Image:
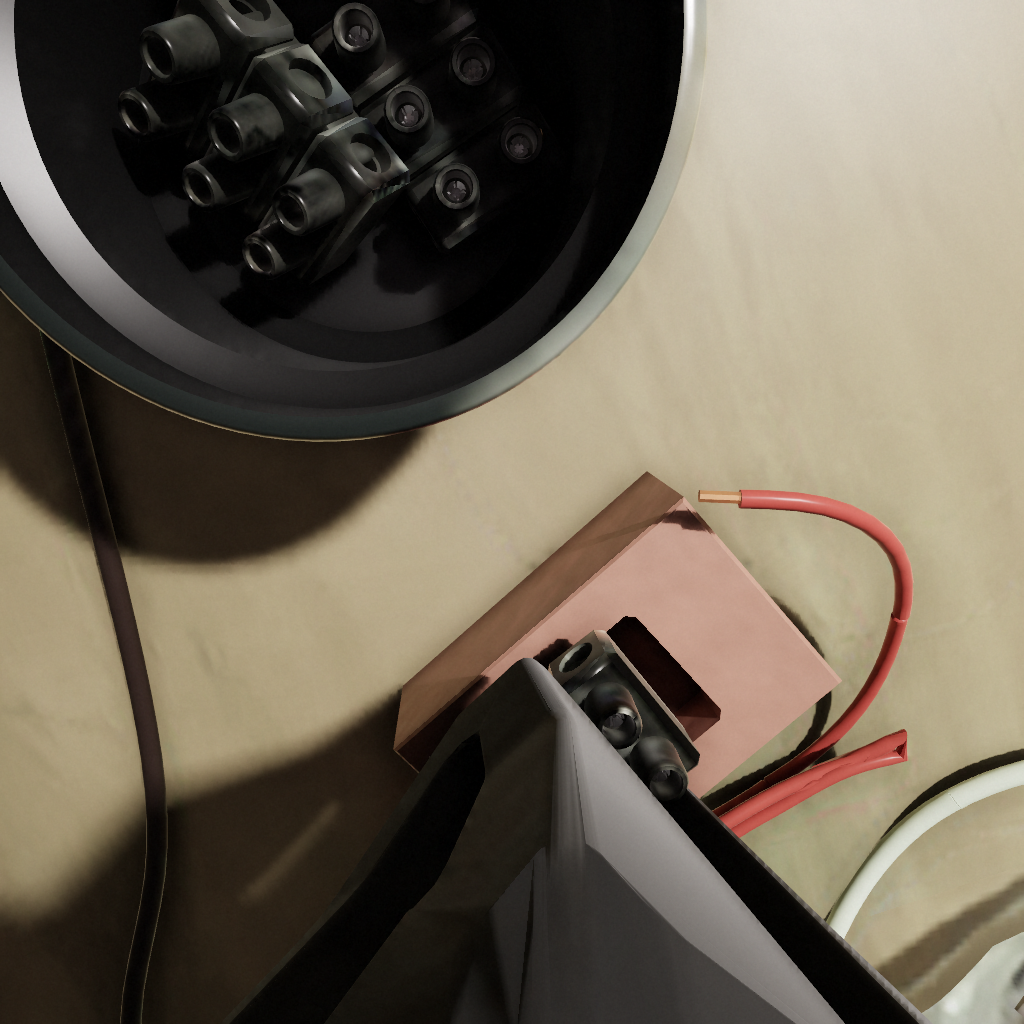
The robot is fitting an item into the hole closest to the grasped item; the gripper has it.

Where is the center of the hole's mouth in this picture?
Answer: [596, 734]
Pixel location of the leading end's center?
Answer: [555, 741]
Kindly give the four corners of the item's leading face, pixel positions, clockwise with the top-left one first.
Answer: [423, 756], [598, 622], [684, 727], [515, 854]
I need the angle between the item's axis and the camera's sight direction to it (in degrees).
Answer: 29.9 degrees
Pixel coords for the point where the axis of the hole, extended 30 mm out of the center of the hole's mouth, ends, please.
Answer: [641, 861]
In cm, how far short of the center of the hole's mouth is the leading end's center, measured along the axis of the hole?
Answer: 0.69 cm
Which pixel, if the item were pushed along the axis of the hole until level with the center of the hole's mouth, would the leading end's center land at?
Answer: [549, 719]
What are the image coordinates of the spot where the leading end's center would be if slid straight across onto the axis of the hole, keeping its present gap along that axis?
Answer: [604, 757]
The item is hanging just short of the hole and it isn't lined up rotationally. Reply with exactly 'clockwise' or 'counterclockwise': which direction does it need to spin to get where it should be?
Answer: counterclockwise
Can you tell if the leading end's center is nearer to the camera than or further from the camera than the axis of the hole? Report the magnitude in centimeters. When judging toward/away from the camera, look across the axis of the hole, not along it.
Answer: nearer, 0.47 cm
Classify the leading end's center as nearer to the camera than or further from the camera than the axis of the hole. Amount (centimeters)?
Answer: nearer, 0.47 cm
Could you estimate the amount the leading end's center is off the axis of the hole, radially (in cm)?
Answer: 0.77 cm
